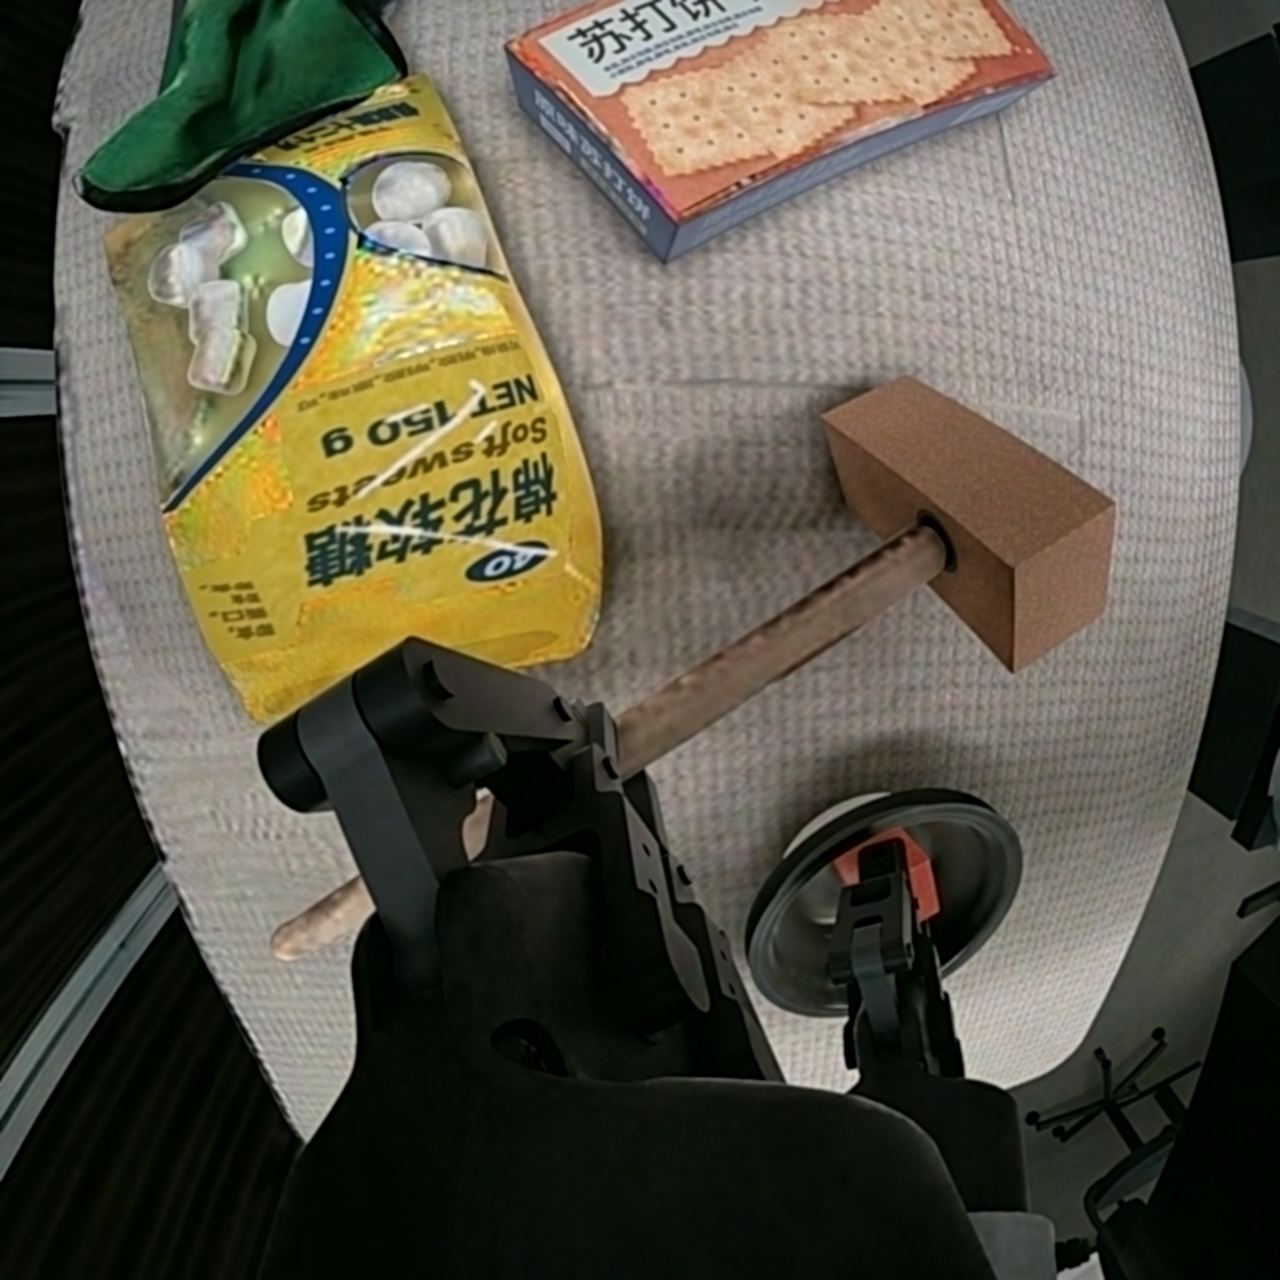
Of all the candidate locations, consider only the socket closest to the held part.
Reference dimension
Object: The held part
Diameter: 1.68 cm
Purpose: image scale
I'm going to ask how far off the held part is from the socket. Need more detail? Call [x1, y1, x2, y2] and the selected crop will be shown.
[740, 440, 990, 690]
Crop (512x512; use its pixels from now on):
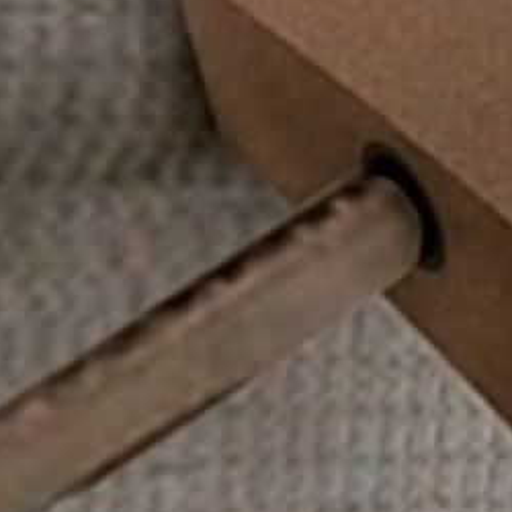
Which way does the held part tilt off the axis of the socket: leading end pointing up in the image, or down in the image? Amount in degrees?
up, 4 degrees
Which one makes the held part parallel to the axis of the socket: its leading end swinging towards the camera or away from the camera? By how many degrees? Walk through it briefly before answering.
If it were straight, the held part would be seen about 68° from end-on
It's seen about 59° from end-on
Its tail end leans 68 - 59 = 9° towards the camera, so its leading end points away from the camera
Final answer: towards, 9 degrees
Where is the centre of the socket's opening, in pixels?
[402, 207]
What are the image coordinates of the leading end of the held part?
[395, 211]
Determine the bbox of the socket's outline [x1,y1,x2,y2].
[369, 154, 437, 259]
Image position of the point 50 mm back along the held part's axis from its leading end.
[135, 387]
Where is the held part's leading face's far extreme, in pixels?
[376, 223]
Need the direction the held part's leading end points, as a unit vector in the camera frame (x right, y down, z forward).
[0.85, -0.53, 0.08]
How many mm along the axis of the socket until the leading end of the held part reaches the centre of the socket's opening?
1.2 mm
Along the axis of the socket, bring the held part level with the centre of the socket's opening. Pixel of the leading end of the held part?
[401, 207]
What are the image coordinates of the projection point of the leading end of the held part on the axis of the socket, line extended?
[396, 210]
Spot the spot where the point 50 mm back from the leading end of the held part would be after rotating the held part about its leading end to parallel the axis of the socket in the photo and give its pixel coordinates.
[110, 369]
